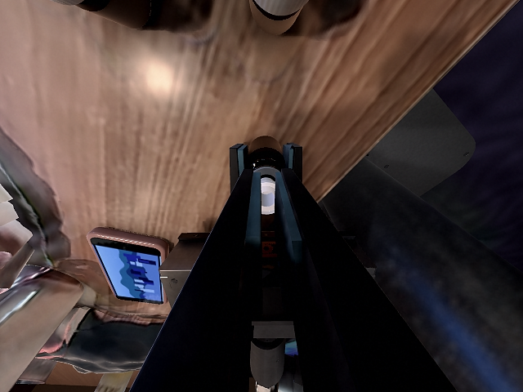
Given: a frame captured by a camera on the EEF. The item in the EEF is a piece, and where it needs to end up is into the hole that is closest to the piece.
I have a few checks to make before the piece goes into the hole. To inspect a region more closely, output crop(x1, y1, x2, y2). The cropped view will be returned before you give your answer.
crop(210, 150, 310, 250)
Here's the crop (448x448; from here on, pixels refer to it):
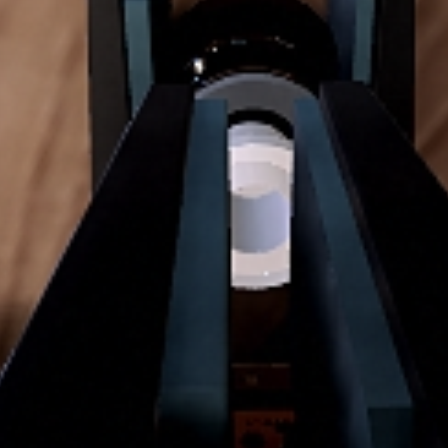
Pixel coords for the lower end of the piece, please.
[250, 162]
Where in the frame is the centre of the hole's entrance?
[252, 152]
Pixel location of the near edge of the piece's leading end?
[248, 121]
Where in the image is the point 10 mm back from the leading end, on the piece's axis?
[253, 208]
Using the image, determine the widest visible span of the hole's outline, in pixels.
94 px
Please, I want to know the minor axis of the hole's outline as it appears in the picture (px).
80 px
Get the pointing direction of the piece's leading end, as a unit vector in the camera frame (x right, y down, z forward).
[-0.01, -0.52, 0.85]
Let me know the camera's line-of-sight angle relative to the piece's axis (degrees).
28°
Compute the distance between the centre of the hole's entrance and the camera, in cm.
8.3 cm
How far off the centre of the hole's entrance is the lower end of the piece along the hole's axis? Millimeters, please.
2.3 mm
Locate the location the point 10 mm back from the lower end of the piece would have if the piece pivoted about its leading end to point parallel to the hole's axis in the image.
[252, 214]
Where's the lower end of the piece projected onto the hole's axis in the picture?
[253, 162]
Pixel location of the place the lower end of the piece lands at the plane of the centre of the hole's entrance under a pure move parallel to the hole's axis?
[250, 151]
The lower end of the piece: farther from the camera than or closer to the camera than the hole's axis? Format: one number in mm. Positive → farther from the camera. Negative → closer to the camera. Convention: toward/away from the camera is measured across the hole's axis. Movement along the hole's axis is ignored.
-0.1
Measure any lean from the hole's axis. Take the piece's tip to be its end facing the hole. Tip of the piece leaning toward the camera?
No
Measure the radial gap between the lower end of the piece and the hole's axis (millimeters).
0.3 mm
